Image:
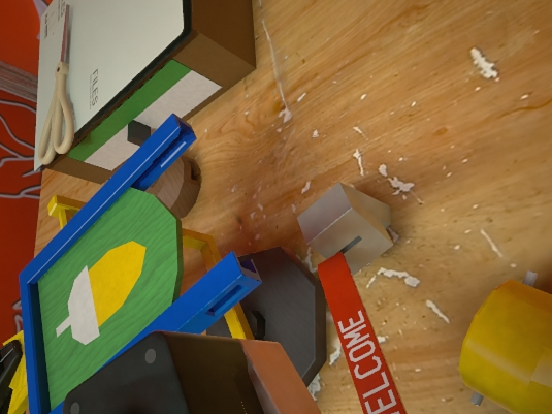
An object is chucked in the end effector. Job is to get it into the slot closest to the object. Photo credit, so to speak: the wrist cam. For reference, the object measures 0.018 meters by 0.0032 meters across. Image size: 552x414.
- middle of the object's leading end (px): x=329, y=258
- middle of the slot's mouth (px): x=348, y=246
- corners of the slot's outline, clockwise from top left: x=334, y=254, x=358, y=235, x=362, y=238, x=338, y=257
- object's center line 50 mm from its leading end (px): x=353, y=324
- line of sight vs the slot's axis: 46 degrees
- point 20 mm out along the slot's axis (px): x=358, y=269
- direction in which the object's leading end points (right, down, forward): [-0.22, -0.66, 0.72]
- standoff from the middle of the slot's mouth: 3.1 mm
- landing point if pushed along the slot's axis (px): x=327, y=254
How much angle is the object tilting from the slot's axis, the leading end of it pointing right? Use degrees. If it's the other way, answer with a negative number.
1
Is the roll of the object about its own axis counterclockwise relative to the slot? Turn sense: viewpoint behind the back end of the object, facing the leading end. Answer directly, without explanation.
no
